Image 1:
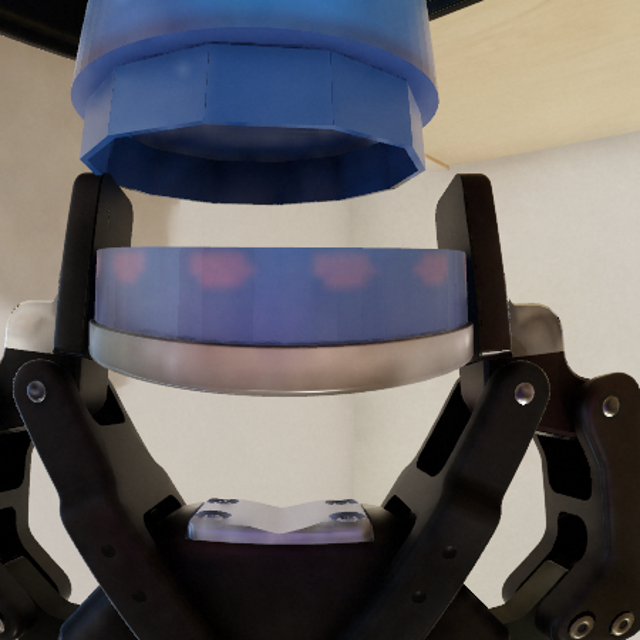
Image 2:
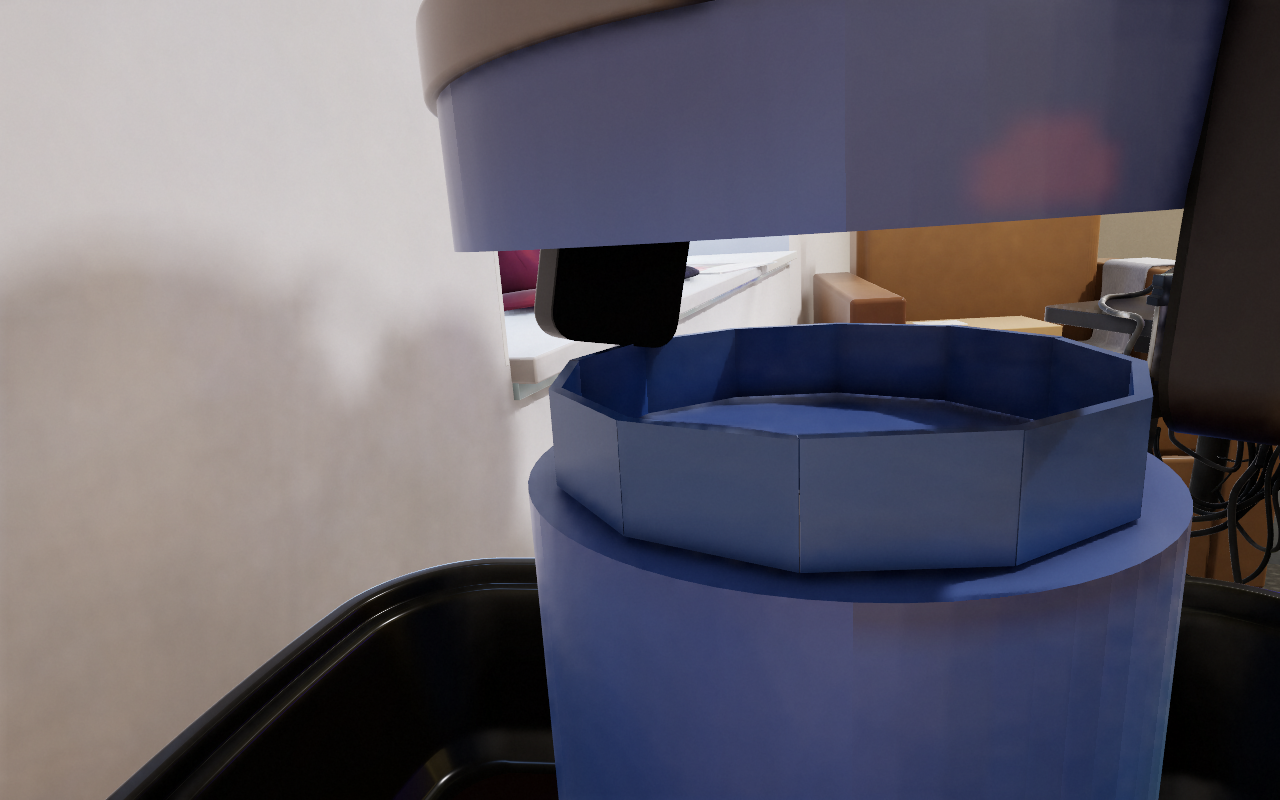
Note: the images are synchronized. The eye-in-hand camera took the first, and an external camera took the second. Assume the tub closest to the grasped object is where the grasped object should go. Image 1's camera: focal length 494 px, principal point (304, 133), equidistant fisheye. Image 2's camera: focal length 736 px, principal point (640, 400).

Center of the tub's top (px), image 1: (253, 178)
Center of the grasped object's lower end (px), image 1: (281, 260)
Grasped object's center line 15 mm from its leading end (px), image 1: (281, 333)
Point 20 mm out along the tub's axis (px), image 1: (252, 281)
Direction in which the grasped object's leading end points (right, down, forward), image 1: [0.00, -0.95, 0.30]
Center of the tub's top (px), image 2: (824, 359)
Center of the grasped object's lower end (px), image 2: (815, 227)
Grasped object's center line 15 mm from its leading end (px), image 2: (813, 72)
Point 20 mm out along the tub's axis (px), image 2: (823, 186)
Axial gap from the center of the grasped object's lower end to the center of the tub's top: 15.6 mm
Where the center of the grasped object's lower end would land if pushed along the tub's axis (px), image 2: (816, 375)
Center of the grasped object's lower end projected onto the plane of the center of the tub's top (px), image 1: (281, 185)
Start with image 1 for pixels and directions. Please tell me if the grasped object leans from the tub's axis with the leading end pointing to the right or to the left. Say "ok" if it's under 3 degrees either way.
ok
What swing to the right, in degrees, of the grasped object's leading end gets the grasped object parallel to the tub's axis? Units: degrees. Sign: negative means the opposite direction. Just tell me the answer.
-1
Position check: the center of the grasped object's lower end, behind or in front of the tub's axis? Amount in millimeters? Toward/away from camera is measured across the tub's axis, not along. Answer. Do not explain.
Behind, 7.1 mm
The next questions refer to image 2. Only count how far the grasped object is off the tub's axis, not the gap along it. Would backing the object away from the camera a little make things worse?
No
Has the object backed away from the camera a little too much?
No
